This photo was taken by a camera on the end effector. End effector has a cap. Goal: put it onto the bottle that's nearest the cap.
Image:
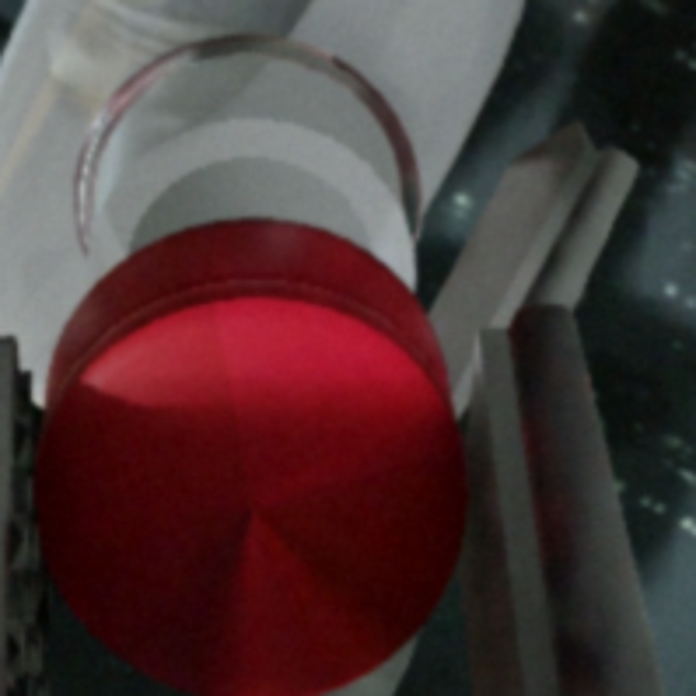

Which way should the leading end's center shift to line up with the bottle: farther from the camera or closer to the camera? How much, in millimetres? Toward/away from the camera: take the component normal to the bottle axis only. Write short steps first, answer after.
Leading end at [250, 414], bottle at [250, 277]
Gap along the axis ≈ 6.8 mm
Pushed straight on, it lands at [249, 378]
Its miss has a component of 101.3 px farther from the camera
Scale that way ≈ 12.15 px/mm
Offset = 101.3 / 12.15 = 8.3 mm
=> 8.3 mm closer

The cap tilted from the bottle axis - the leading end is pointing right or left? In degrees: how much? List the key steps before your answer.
Leading end at [250, 414]
10 mm back along its center line: [252, 465]
If it were straight, that would be at [252, 472]
The difference has a component of 0.5 px right
At about 14.25 px/mm, that's 0.5 / 14.25 = 0.0 mm
Its rear end leans asin(0.0 / 10) = 0° that way
=> 0 degrees

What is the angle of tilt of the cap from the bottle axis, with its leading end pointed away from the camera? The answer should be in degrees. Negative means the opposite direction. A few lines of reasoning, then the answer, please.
Leading end at [250, 414]
10 mm back along its center line: [252, 465]
If it were straight, that would be at [252, 472]
The difference has a component of 7.0 px closer to the camera
At about 12.93 px/mm, that's 7.0 / 12.93 = 0.5 mm
Its rear end leans asin(0.5 / 10) = 3° that way, so its leading end points farther from the camera
=> 3

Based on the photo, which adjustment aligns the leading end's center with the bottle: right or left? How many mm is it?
0.4 mm right

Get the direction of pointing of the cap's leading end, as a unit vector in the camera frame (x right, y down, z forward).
[-0.02, -0.30, 0.95]

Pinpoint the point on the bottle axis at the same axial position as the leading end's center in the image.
[251, 310]
